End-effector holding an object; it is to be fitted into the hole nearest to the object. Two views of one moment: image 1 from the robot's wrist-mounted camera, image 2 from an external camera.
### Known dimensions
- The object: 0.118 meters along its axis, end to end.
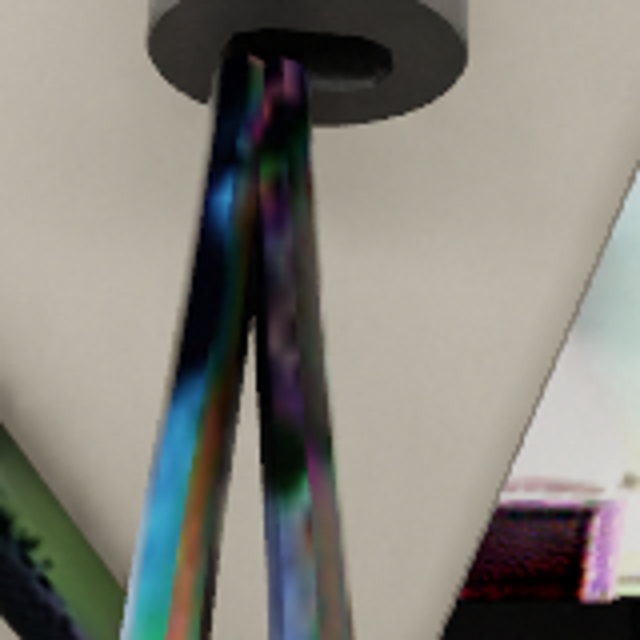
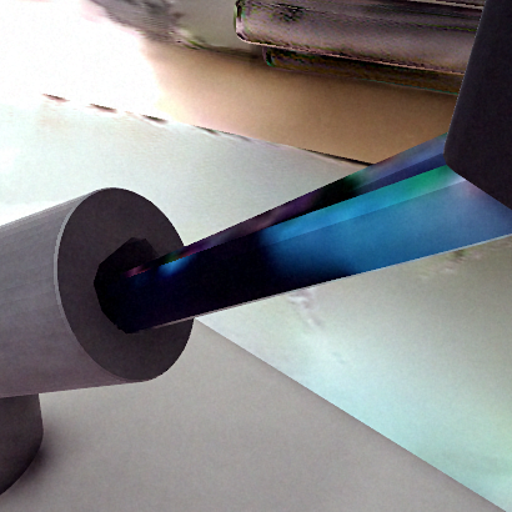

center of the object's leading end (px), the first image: [262, 79]
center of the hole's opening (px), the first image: [307, 61]
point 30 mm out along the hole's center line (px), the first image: [299, 301]
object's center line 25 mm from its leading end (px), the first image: [254, 270]
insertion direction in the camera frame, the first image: [0.02, -0.97, 0.24]
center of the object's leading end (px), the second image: [129, 303]
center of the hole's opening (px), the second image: [132, 282]
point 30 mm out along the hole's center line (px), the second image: [257, 252]
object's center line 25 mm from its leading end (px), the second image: [226, 268]
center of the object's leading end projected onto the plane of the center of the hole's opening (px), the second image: [122, 305]
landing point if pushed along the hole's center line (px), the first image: [262, 65]
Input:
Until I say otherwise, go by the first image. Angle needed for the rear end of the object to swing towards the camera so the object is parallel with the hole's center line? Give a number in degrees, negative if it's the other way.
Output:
-6
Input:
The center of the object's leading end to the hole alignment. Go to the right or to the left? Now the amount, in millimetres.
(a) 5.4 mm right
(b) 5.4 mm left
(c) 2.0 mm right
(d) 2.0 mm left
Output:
a
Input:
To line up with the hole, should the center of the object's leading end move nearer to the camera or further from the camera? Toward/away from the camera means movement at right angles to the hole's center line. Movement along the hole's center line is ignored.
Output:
nearer
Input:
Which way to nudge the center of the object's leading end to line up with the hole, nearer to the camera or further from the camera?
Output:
nearer
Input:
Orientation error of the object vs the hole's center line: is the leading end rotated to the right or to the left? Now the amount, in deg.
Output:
0°
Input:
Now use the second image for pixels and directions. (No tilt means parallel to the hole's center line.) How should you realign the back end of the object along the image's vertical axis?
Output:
Tilt it down
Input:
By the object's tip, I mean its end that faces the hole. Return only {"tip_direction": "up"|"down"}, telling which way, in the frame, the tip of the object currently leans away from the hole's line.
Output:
{"tip_direction": "down"}
